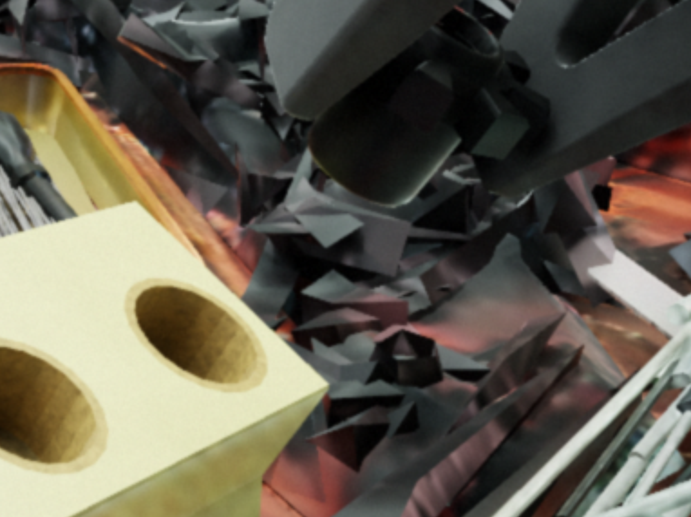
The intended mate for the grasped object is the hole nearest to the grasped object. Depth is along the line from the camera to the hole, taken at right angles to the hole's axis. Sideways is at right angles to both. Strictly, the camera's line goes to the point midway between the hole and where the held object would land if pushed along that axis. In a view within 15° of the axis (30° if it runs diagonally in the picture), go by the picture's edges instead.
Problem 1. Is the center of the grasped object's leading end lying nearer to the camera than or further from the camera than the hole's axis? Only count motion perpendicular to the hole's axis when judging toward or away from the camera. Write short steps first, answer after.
Leading end at (355, 170), hole at (196, 333)
Gap along the axis ≈ 34.3 mm
Pushed straight in, it lands at (210, 378)
Its miss has a component of 29.8 px nearer to the camera
Scale that way ≈ 4.19 px/mm
Offset = 29.8 / 4.19 = 7.1 mm
So: Nearer
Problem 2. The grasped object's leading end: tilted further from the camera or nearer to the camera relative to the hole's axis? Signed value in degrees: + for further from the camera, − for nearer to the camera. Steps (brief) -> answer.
Leading end at (355, 170)
20 mm back along its center line: (460, 26)
If it were straight, that would be at (457, 25)
The difference has a component of 0.6 px further from the camera
At about 2.93 px/mm, that's 0.6 / 2.93 = 0.2 mm
Its rear end leans asin(0.2 / 20) = 1° that way, so its leading end points nearer to the camera
So: -1
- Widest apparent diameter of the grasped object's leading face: 122 px
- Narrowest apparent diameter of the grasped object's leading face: 48 px
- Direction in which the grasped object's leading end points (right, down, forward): [-0.43, 0.70, 0.56]
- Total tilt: 1°
